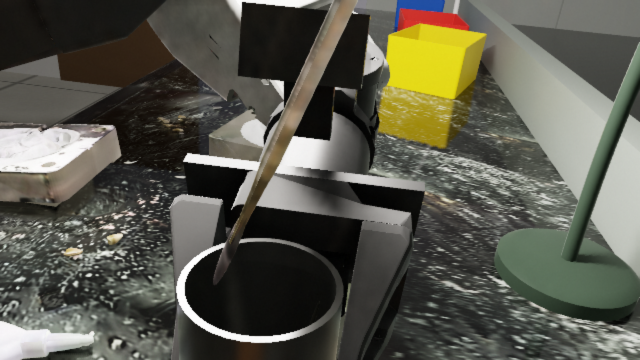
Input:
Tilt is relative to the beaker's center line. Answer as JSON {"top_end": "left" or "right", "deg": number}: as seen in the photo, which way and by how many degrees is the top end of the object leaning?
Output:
{"top_end": "right", "deg": 18}

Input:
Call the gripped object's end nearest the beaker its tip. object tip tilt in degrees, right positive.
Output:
-18

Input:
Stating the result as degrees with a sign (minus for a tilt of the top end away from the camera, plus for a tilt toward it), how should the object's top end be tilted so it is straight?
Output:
-9°

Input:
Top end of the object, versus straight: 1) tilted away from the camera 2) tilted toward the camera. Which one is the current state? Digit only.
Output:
2

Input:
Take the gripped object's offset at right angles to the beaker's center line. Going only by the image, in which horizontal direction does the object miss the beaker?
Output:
Leftward

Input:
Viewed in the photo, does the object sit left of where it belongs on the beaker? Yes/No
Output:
Yes

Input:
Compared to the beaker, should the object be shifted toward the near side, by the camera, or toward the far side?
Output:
Toward the far side, 1 mm.
